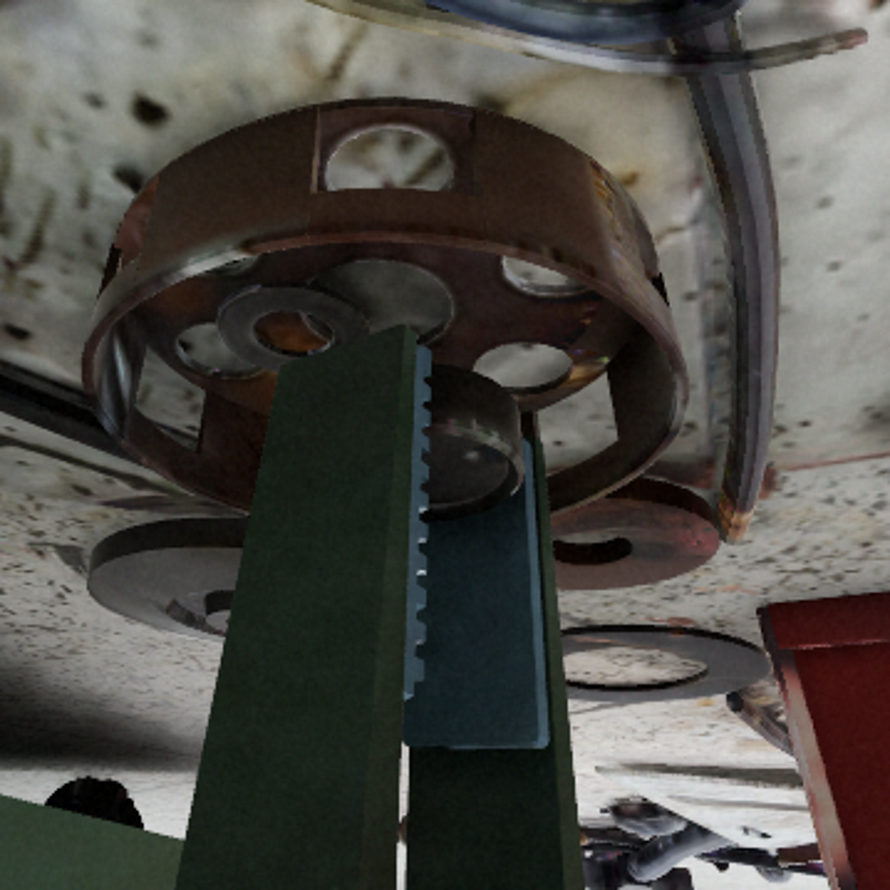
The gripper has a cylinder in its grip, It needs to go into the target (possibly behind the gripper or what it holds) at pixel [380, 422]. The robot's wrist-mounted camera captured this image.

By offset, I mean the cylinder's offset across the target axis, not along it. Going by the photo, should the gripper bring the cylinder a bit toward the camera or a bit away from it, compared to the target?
A bit away from the camera, 4.2 mm.

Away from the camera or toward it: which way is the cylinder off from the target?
toward

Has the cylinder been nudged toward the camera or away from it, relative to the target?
Toward it

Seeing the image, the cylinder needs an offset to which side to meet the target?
The left
